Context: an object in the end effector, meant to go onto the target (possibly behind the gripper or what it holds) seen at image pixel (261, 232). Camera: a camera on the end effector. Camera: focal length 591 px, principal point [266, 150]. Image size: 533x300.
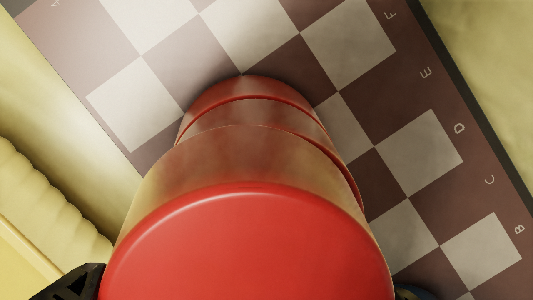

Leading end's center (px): [244, 231]
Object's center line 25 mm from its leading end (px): [246, 289]
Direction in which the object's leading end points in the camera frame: [-0.05, -0.33, 0.94]
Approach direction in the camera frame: [-0.06, -0.30, 0.95]
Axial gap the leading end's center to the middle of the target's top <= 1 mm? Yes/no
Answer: No
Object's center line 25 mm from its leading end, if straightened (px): [247, 286]
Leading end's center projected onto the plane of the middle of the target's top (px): [243, 216]
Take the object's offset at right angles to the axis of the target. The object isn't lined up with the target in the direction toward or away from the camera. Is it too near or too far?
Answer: Too near
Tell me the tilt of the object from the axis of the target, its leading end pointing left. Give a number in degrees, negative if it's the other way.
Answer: -0.6
